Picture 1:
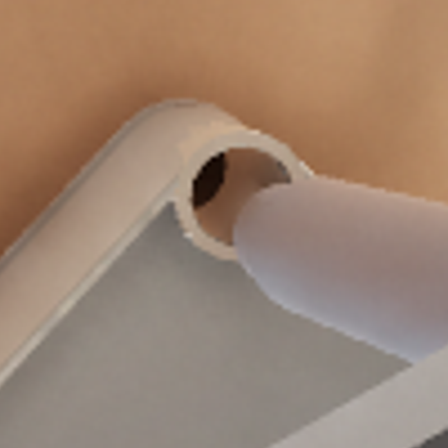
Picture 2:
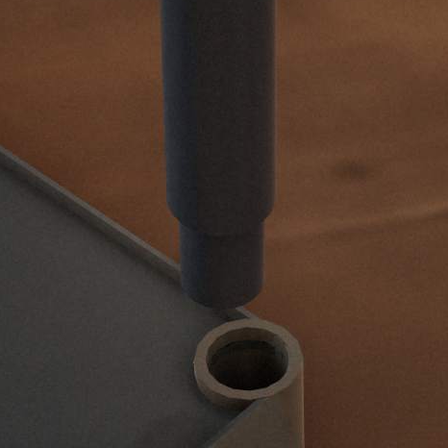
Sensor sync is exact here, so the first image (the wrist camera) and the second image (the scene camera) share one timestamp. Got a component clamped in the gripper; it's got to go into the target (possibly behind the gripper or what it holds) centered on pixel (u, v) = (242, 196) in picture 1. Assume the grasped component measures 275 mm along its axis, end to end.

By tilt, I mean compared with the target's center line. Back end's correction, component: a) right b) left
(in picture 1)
b
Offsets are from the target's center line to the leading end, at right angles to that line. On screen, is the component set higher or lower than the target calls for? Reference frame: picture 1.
lower
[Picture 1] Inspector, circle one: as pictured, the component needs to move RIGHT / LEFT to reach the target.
Left
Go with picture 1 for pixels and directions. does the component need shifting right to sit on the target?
no
